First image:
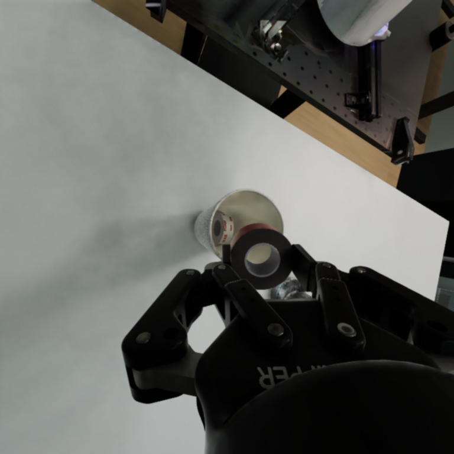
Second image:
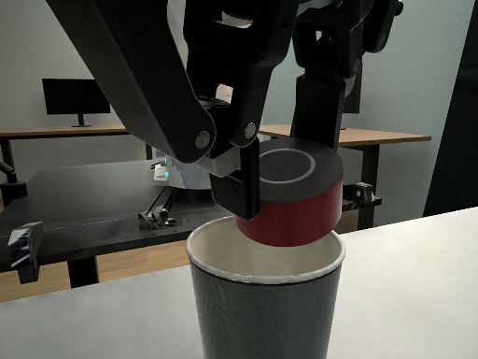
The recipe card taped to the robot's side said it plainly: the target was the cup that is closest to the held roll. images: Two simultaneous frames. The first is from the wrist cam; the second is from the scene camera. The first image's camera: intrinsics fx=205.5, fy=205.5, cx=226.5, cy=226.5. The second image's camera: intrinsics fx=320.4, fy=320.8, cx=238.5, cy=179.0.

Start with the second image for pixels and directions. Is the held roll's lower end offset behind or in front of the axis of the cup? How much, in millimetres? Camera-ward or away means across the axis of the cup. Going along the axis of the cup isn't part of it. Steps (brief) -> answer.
The second image: leading end at (286, 207), cup at (264, 239)
The first image: leading end at (257, 251), cup at (249, 230)
Let g be the gap along the axis, d the offset away from the second image's camera, and s the offset to the right in the second image
s ≈ 11.3 mm
In the second image it looks 15.7 mm out along the axis: 0.91 g + 0.4 d - 0.01 s = 15.7
In the first image it looks 19.1 mm across the axis (down is positive): -0.72 d + 0.7 s = 19.1
Solving: g = 24.2 mm, d = -15.5 mm
Answer: In front, 15.5 mm

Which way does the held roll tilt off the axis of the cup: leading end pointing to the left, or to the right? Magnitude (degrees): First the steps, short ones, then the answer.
Leading end at (286, 207)
20 mm back along its center line: (283, 174)
If it were straight, that would be at (287, 168)
The difference has a component of 4.1 px to the left
At about 2.14 px/mm, that's 4.1 / 2.14 = 1.9 mm
Its back end leans asin(1.9 / 20) = 5° that way, so its leading end points to the right
Answer: Right, 5°

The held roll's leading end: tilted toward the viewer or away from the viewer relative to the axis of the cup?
Away

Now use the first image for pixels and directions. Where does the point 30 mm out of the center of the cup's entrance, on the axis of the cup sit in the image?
(264, 230)

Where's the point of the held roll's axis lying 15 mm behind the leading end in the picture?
(260, 256)

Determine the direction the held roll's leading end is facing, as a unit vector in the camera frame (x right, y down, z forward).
[-0.01, -0.19, 0.98]

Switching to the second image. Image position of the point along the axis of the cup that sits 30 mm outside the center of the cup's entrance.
(264, 188)

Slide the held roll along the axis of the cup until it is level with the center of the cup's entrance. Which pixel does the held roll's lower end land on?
(285, 252)

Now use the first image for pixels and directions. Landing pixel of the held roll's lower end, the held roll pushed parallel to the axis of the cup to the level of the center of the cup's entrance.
(246, 248)

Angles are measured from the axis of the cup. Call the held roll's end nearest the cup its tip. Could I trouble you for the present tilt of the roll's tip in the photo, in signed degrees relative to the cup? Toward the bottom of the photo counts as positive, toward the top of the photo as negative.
-13°
